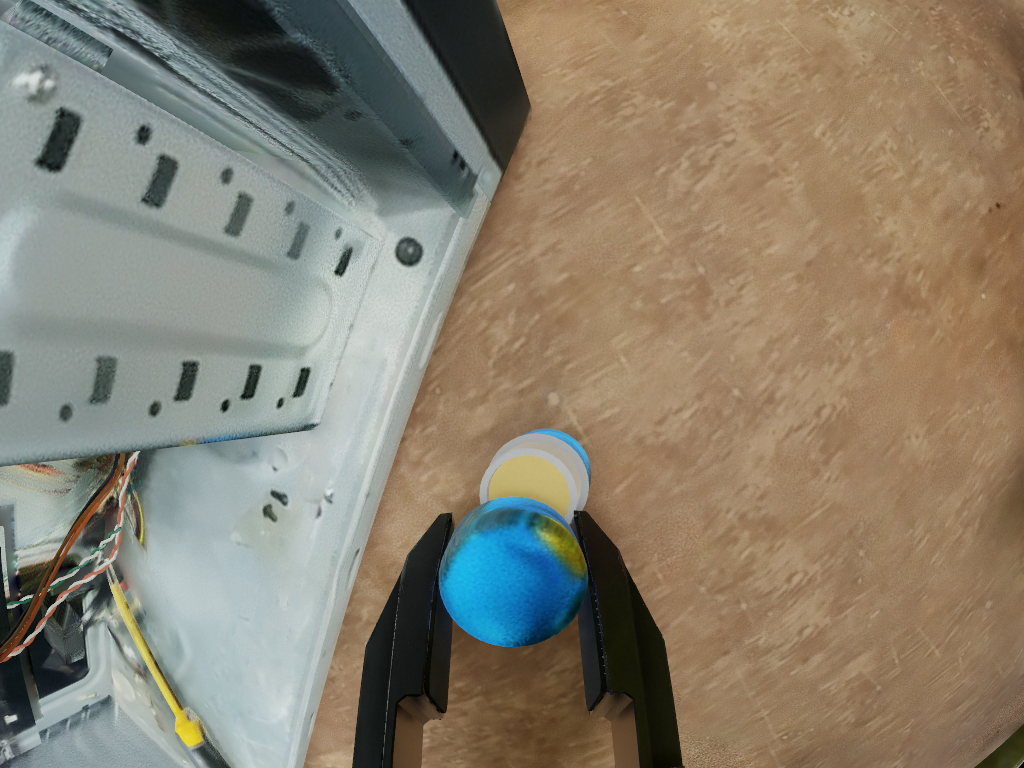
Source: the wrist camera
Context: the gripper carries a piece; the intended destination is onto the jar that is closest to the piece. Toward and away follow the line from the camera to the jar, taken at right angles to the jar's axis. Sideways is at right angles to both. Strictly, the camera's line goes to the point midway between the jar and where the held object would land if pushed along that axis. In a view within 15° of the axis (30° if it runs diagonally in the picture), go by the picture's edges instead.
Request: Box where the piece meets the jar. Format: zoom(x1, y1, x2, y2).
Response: zoom(350, 380, 650, 680)
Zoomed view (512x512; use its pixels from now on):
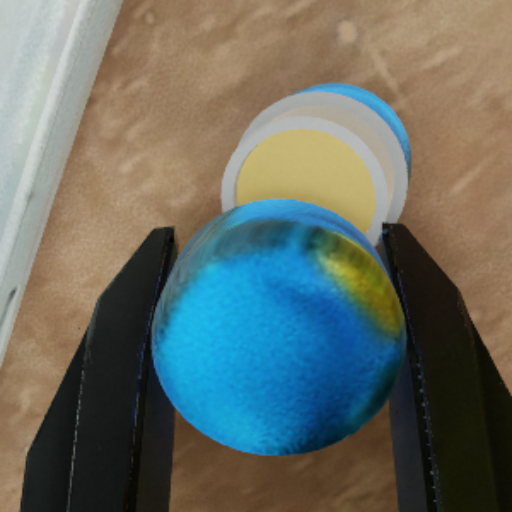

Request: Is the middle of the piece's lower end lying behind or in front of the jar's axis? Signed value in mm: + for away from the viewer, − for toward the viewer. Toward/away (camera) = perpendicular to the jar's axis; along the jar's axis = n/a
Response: 13

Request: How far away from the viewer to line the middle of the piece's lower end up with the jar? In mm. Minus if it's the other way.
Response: -13

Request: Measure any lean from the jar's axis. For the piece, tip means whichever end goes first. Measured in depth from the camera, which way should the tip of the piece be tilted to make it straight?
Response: Toward the camera

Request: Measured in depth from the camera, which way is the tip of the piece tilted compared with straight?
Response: Away from the camera

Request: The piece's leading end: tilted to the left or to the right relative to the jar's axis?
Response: left

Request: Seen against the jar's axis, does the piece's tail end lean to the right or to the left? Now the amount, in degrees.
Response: 9° right

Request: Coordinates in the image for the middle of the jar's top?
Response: [303, 199]

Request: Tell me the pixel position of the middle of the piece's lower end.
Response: [278, 305]

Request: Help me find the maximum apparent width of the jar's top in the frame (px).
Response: 170

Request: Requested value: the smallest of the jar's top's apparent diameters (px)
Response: 161

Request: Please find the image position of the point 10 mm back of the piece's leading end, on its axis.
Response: [278, 328]

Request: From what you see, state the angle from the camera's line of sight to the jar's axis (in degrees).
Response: 16

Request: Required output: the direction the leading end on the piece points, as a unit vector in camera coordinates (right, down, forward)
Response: [0.00, 0.03, 1.00]

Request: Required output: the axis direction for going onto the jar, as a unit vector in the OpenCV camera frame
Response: [0.19, 0.01, 0.98]

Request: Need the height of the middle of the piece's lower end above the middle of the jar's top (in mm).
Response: 12

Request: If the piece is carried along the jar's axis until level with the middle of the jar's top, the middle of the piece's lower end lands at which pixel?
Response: [293, 281]

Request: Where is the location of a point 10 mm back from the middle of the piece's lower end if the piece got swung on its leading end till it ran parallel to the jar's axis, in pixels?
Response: [264, 329]

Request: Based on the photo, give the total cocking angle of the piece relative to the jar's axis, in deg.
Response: 11
